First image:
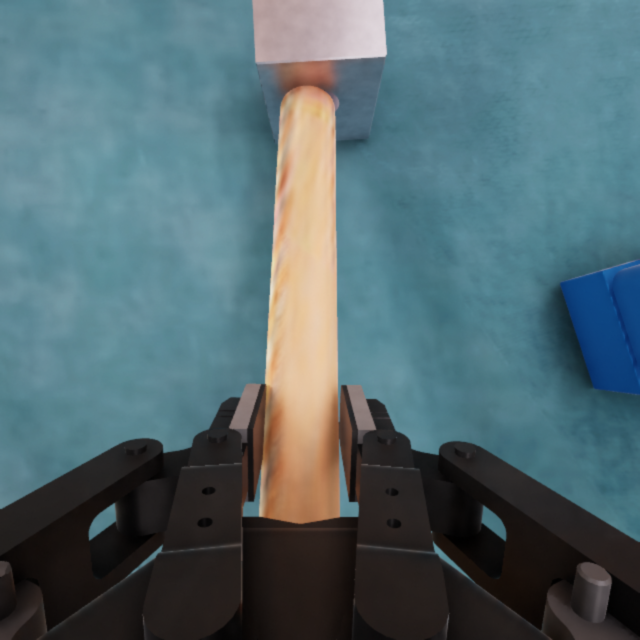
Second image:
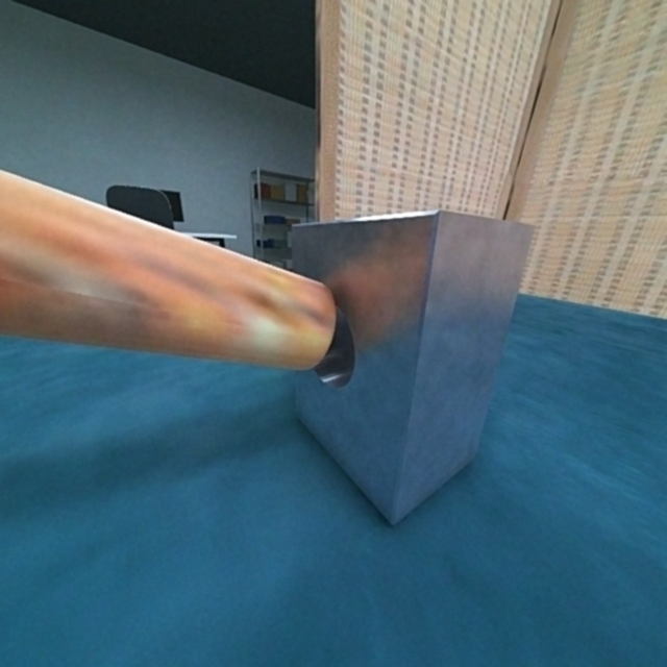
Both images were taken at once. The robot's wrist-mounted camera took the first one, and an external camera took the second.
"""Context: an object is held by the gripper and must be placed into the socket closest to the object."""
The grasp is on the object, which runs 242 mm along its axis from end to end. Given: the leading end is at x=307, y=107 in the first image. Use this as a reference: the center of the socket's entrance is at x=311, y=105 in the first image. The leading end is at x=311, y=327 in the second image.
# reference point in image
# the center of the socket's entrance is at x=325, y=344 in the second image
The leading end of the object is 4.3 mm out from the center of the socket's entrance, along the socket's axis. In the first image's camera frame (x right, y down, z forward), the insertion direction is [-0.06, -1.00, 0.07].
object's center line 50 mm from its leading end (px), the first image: x=306, y=191
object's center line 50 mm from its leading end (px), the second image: x=79, y=273
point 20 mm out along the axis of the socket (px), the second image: x=262, y=358
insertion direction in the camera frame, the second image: [0.82, -0.17, 0.55]
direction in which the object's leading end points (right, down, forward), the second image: [0.79, 0.18, 0.58]
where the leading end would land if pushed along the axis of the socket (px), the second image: x=323, y=325
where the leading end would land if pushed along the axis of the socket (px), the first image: x=307, y=99
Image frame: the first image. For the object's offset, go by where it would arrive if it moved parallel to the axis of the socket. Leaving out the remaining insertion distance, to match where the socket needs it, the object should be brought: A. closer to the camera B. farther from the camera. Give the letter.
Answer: B
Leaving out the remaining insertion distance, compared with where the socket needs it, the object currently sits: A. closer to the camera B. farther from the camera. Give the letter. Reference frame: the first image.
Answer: A
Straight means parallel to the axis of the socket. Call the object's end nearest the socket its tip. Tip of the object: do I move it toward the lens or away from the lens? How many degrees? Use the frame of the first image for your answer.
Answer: Toward the lens, 20°
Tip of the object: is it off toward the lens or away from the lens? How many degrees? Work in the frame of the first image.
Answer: Away from the lens, 20°
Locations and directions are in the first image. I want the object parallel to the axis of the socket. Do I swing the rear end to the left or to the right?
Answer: right
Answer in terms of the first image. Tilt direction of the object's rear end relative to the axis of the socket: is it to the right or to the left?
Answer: left
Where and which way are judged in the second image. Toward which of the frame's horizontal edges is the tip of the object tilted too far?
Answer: Toward the bottom edge
